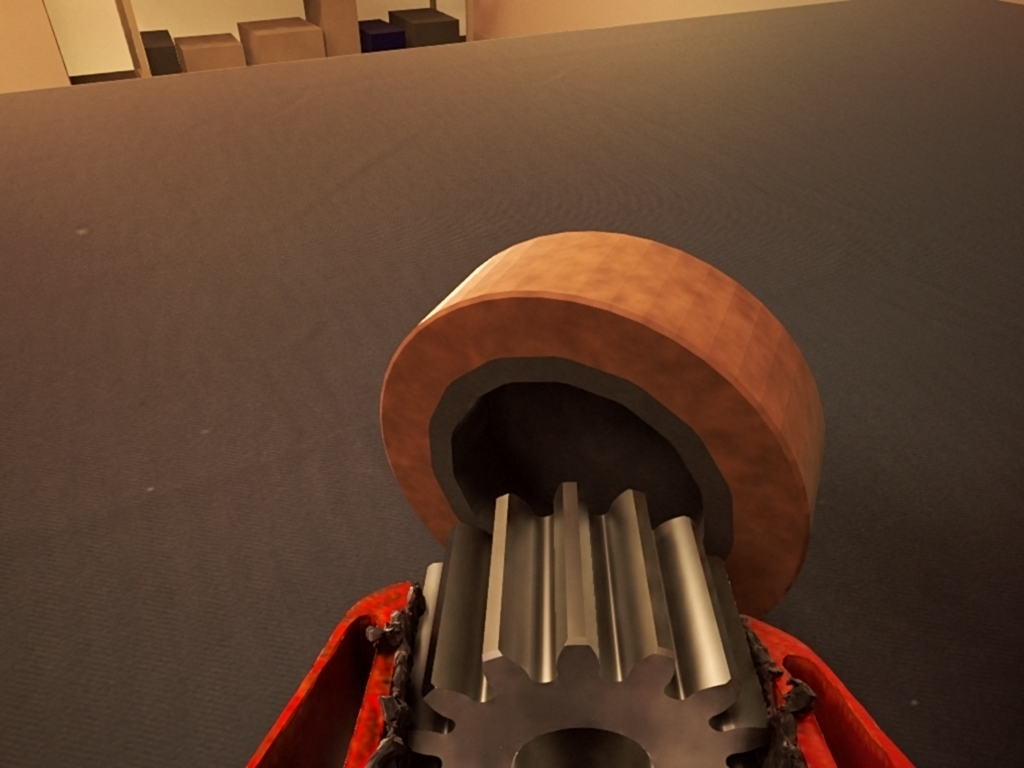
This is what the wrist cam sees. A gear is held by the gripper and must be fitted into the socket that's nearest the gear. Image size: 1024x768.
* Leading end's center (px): (574, 599)
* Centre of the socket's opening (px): (569, 493)
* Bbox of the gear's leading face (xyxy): [426, 479, 726, 694]
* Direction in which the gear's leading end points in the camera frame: [0.04, -0.51, 0.86]
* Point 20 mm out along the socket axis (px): (520, 583)
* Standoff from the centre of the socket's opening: 20.2 mm
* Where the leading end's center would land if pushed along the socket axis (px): (618, 504)
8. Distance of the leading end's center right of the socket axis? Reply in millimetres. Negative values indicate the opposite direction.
7.9
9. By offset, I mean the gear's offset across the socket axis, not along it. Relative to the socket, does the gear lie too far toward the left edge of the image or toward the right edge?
It lies too far toward the right edge.
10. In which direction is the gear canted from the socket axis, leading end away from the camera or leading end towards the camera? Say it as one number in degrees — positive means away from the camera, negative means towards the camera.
13
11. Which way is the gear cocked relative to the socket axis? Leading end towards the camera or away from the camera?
Away
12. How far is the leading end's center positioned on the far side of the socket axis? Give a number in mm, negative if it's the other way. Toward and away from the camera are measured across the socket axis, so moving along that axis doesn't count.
-3.3
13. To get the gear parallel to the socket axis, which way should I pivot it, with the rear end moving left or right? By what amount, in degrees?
Left, 20°
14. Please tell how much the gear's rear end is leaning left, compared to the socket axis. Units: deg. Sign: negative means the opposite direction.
-20
